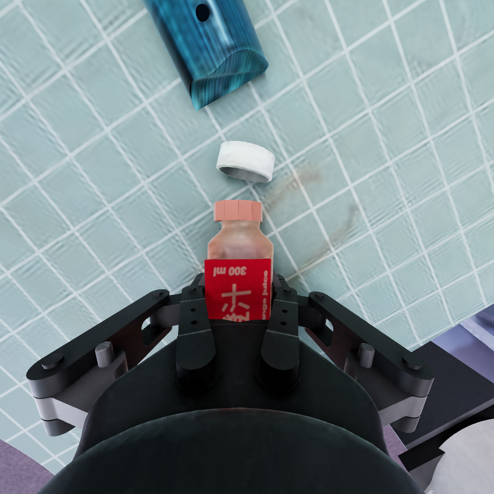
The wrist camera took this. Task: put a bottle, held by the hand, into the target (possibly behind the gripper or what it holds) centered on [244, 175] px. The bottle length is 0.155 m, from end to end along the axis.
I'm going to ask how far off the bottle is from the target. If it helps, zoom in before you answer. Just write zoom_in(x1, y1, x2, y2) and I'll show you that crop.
zoom_in(160, 140, 410, 390)
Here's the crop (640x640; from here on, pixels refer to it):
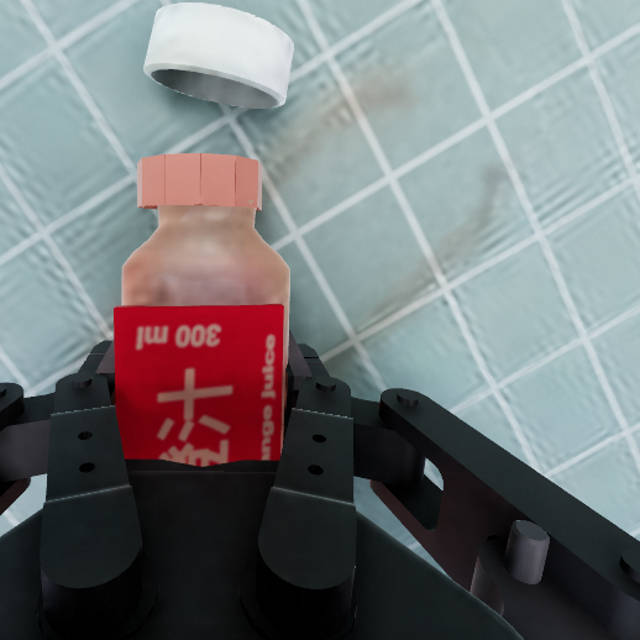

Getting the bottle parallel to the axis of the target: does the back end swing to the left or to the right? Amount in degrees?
left, 10 deg

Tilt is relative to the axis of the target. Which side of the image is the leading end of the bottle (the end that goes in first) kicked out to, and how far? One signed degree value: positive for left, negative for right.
10°

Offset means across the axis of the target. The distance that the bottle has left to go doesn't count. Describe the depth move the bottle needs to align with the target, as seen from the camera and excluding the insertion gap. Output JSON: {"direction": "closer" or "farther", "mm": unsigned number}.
{"direction": "farther", "mm": 5}

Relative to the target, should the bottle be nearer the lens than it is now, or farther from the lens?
Farther

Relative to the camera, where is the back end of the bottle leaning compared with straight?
Toward the camera

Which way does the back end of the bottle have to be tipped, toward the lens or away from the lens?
Away from the lens
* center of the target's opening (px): (214, 90)
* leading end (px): (200, 164)
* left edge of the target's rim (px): (150, 75)
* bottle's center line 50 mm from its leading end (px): (198, 332)
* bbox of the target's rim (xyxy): [151, 69, 276, 107]
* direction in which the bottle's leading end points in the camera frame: [0.02, -1.00, -0.09]
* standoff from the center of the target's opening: 22 mm
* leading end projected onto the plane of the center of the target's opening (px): (215, 86)
